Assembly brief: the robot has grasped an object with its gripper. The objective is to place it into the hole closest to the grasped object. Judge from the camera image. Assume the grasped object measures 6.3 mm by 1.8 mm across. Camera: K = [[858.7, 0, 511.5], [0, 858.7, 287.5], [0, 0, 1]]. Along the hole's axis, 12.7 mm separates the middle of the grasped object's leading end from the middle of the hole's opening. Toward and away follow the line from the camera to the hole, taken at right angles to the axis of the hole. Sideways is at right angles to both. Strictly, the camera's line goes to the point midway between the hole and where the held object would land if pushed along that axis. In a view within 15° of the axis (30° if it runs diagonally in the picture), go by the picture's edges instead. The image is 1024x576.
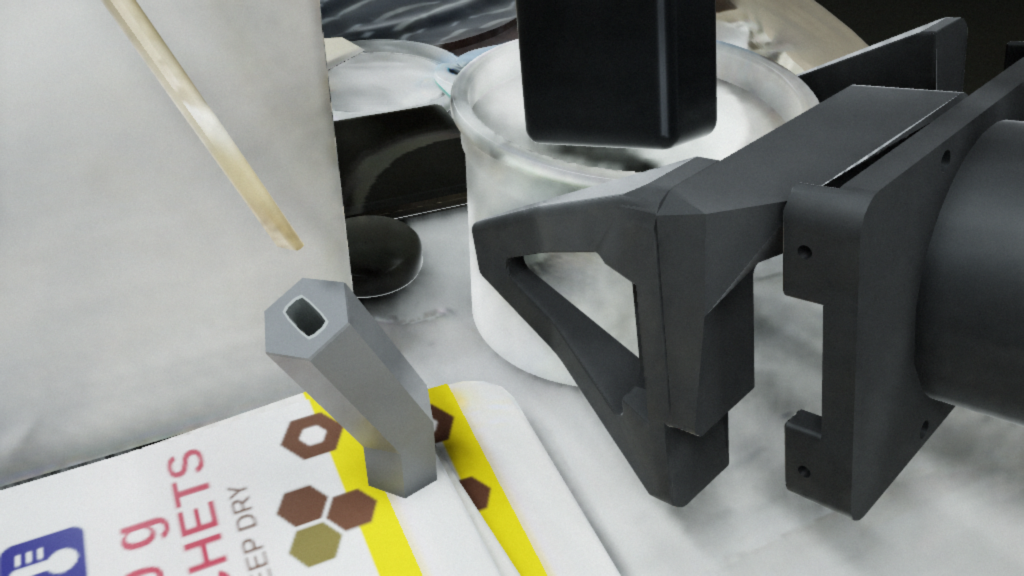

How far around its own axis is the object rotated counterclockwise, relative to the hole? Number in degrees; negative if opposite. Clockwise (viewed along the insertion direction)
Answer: 17

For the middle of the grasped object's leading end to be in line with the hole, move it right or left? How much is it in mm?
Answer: 5.8 mm left

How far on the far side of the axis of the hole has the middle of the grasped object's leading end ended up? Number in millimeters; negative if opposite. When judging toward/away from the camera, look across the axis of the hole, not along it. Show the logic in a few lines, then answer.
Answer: Leading end at (290, 245), hole at (305, 316)
Gap along the axis ≈ 12.7 mm
Pushed straight in, it lands at (326, 288)
Its miss has a component of 7.9 px to the far side
Scale that way ≈ 4.18 px/mm
Offset = 7.9 / 4.18 = 1.9 mm
So: 1.9

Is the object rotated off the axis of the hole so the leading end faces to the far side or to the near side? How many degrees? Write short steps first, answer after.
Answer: If it were straight, the object would be seen about 49° from end-on
It's seen about 63° from end-on
Its rear end leans 63 - 49 = 14° to the far side, so its leading end points to the near side
So: 14° to the near side

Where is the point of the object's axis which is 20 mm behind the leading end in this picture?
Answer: (219, 143)

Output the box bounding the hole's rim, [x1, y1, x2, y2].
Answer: [285, 297, 325, 336]

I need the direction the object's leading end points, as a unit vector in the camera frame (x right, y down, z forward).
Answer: [0.37, 0.71, 0.60]

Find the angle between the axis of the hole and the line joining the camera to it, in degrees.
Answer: 45

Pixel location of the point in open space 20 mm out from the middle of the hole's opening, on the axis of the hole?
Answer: (242, 247)

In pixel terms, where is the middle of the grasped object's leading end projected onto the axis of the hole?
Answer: (266, 274)
